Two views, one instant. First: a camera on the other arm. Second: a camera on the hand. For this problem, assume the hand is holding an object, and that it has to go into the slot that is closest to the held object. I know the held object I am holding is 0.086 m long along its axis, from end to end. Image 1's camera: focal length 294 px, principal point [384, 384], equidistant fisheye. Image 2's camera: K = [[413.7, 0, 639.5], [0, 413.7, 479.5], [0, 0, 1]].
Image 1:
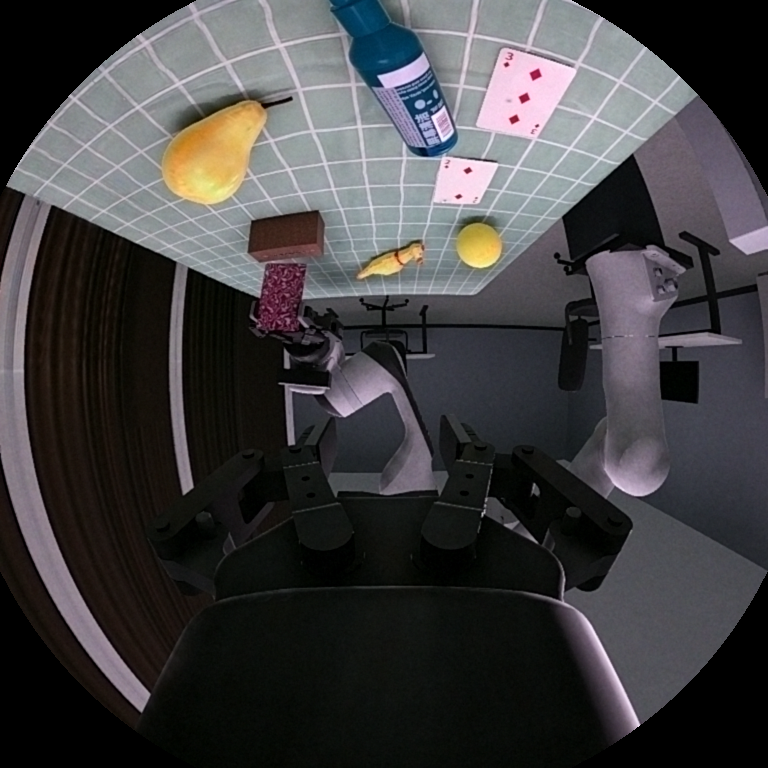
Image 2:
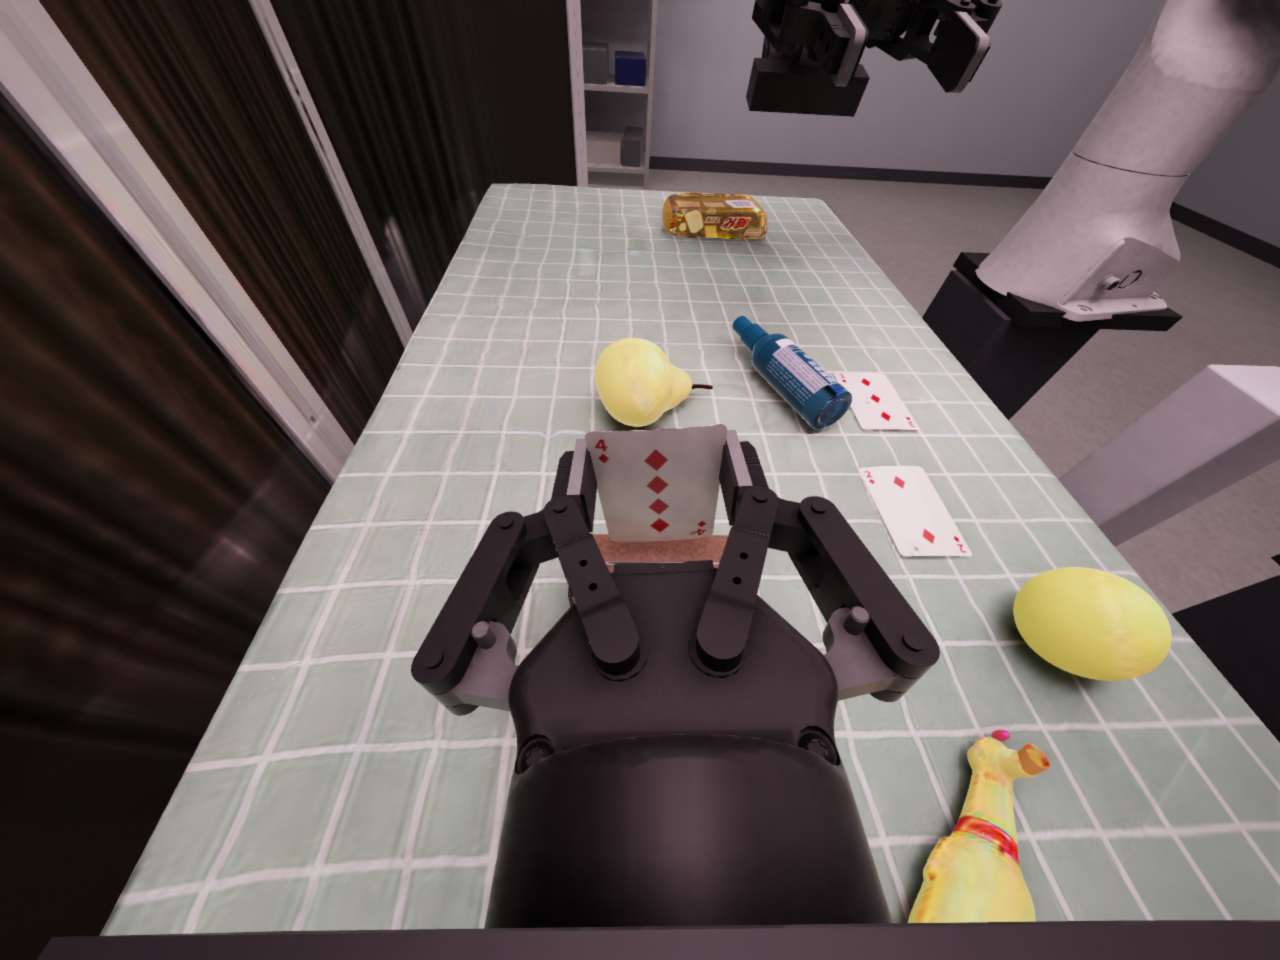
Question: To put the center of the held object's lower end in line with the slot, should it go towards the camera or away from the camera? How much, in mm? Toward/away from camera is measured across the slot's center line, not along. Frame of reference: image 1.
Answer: away, 6.9 mm
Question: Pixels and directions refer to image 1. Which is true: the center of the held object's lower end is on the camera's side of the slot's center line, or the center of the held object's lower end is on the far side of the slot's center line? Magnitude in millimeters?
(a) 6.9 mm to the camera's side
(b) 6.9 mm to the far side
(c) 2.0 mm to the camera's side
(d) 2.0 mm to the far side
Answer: a
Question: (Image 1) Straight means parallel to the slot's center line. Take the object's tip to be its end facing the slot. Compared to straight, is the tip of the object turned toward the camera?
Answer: Yes
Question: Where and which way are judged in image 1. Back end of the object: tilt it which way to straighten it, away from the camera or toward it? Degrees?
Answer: Toward the camera, 3.1°
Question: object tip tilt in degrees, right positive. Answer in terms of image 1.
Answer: 6.0
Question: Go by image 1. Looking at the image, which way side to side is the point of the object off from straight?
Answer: Right
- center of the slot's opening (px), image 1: [288, 253]
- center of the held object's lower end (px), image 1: [286, 262]
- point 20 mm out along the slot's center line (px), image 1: [287, 267]
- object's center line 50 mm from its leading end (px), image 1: [280, 300]
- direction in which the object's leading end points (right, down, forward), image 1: [0.09, -0.99, -0.06]
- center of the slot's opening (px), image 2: [659, 564]
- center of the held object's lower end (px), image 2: [661, 539]
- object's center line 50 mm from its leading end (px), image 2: [658, 485]
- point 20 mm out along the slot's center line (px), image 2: [662, 547]
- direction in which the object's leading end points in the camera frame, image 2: [0.07, 0.61, 0.79]
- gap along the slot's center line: 15.6 mm
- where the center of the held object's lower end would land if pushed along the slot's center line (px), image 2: [658, 553]
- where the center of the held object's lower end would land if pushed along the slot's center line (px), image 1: [286, 251]
